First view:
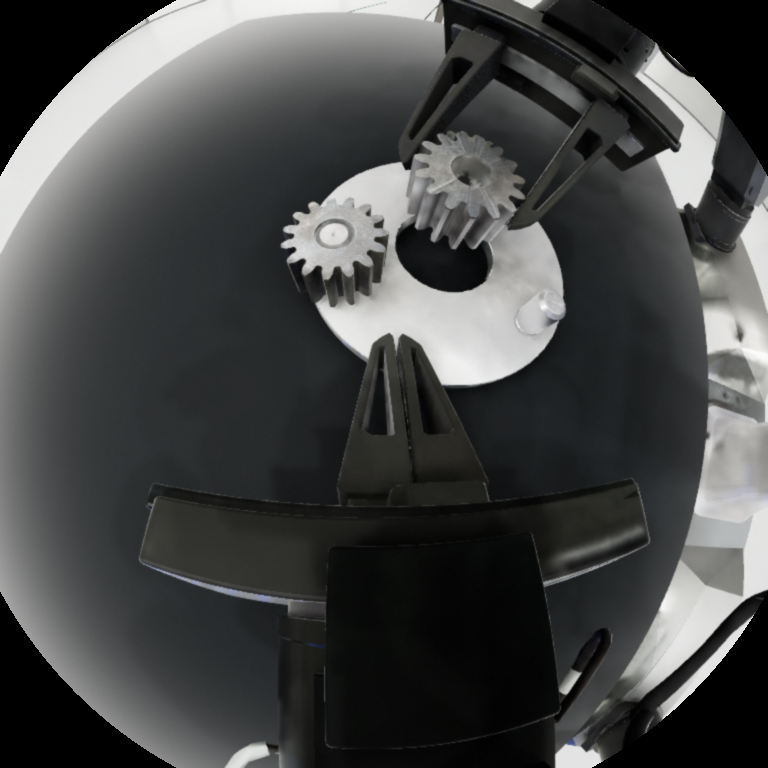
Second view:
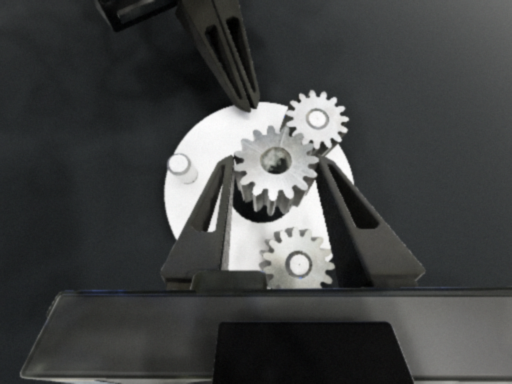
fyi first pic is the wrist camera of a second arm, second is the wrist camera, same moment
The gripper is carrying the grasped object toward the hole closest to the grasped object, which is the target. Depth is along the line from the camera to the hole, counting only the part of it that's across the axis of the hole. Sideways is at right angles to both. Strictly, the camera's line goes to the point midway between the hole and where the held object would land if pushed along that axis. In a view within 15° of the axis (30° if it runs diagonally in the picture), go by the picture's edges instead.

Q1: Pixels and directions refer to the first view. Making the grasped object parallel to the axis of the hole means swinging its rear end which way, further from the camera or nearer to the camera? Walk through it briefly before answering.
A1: If it were straight, the grasped object would be seen about 47° from end-on
It's seen about 36° from end-on
Its rear end leans 47 - 36 = 11° nearer to the camera, so its lower end points further from the camera
Final answer: Further
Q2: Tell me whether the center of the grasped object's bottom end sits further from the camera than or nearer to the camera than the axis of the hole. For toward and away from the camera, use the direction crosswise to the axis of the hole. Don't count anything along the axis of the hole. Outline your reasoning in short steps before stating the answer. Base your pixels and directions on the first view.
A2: The first view: lower end at (454, 206), hole at (445, 247)
The second view: lower end at (273, 181), hole at (262, 187)
Let g be the gap along the axis, d the offset away from the first view's camera, and s the offset to the right in the first view
s ≈ -3.6 mm
In the first view it looks 18.5 mm out along the axis: 0.63 g + 0.78 d + 0.01 s = 18.5
In the second view it looks 5.8 mm out along the axis: 0.23 g - 0.8 d - 0.56 s = 5.8
Solving: g = 26.0 mm, d = 2.8 mm
Final answer: Further
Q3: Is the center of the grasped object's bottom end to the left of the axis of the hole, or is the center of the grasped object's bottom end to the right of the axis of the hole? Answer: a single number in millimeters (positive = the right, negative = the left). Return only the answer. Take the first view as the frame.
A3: -3.6
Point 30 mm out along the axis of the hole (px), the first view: (463, 208)
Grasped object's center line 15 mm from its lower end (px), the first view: (464, 187)
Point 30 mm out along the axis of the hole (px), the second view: (266, 176)
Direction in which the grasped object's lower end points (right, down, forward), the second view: [0.02, 0.36, 0.93]
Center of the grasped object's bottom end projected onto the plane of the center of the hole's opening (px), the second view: (268, 190)
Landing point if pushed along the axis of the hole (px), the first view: (440, 240)
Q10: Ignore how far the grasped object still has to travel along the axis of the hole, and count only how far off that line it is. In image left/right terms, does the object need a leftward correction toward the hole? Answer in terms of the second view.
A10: Yes
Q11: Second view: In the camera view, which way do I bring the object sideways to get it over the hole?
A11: To the left
